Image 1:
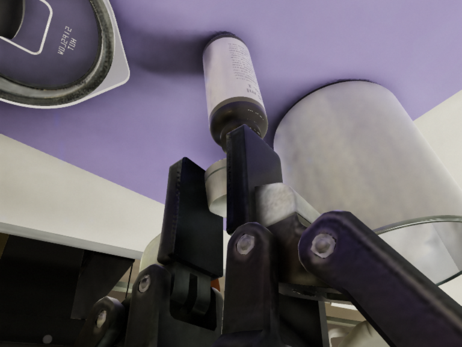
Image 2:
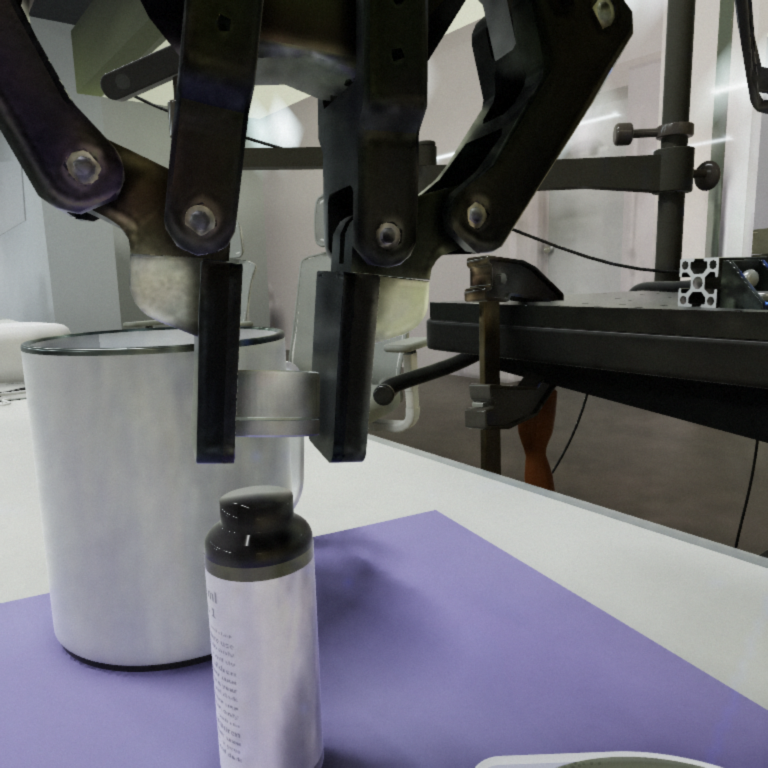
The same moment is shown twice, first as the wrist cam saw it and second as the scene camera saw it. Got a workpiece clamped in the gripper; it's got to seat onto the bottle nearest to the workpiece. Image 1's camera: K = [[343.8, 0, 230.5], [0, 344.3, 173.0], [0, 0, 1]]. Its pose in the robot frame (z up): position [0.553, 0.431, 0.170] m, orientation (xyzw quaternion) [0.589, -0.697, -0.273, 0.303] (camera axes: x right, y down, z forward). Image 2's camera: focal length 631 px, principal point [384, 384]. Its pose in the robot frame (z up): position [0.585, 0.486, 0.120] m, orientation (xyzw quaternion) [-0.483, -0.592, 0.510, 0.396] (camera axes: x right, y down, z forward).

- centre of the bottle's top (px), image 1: [241, 143]
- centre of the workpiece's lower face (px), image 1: [234, 172]
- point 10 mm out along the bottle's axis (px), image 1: [245, 162]
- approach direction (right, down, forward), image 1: [-0.10, -0.74, 0.67]
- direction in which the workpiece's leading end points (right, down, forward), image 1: [-0.13, -0.85, 0.51]
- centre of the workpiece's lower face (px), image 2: [272, 434]
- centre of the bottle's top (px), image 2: [256, 497]
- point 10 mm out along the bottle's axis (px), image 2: [253, 453]
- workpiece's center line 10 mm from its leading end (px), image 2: [272, 388]
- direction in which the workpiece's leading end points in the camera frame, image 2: [-0.01, 1.00, -0.02]
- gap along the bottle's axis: 14.5 mm
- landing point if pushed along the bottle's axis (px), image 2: [275, 498]
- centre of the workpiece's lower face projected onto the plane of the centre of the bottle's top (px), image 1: [230, 145]
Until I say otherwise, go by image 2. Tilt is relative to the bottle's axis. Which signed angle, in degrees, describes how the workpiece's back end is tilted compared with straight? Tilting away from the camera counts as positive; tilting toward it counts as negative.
+10°
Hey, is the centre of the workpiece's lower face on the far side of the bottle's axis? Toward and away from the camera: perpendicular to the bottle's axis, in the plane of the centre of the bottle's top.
no
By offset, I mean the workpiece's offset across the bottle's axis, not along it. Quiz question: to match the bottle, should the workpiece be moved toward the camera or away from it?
Away from it
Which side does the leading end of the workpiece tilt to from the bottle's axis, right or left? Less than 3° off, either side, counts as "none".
left
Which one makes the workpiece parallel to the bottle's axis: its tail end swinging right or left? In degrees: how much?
left, 4°
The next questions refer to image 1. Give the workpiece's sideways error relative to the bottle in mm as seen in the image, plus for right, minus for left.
-4.6 mm
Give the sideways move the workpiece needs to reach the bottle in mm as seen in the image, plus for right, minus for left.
+4.6 mm
